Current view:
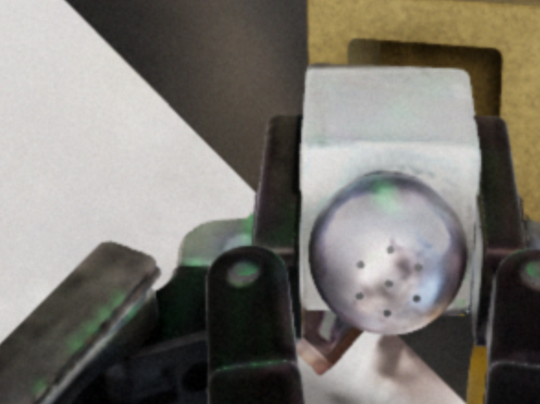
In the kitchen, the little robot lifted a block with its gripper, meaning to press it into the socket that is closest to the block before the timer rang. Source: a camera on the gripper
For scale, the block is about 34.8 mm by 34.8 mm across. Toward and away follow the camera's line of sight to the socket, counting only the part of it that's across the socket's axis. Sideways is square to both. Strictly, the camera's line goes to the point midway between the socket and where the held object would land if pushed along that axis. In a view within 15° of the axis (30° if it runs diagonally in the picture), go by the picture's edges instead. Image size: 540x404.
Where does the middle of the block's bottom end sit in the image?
[384, 143]
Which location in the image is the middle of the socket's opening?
[422, 116]
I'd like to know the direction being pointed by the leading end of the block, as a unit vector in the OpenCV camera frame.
[0.01, -0.16, 0.99]
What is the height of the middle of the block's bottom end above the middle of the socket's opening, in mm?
16.0 mm
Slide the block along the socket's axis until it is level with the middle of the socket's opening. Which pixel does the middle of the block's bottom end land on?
[400, 116]
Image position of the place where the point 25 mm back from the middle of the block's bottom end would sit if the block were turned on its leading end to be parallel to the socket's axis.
[355, 191]
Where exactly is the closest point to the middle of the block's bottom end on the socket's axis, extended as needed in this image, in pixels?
[408, 143]
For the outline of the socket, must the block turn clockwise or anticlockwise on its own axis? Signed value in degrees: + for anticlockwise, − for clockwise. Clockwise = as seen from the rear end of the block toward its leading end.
1.5
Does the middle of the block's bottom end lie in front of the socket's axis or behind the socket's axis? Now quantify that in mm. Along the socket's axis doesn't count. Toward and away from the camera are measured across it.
behind, 2.9 mm
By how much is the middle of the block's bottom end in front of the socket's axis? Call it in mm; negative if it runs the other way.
-2.9
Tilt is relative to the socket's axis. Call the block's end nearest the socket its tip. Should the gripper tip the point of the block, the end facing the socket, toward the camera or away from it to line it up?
Toward the camera
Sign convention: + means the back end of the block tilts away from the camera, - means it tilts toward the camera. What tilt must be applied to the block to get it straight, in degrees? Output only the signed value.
+13.4
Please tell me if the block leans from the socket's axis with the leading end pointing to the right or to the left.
left
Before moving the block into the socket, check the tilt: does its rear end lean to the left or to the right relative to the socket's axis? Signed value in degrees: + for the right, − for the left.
8.1
